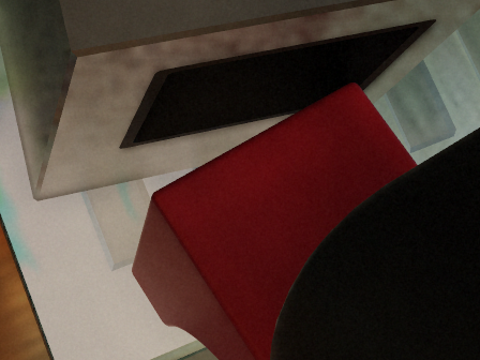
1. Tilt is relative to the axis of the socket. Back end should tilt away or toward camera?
away
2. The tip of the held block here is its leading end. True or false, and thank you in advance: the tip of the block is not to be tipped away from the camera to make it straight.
True
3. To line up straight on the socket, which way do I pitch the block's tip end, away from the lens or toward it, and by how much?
Toward the lens, 4°
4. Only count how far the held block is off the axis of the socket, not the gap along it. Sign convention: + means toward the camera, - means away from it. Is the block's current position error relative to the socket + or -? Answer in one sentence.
The error is -.
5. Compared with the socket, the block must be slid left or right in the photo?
Right
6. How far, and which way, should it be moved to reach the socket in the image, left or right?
7 mm right
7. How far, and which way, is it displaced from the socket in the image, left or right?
7 mm left
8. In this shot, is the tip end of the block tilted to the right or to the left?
It's tilted to the left.
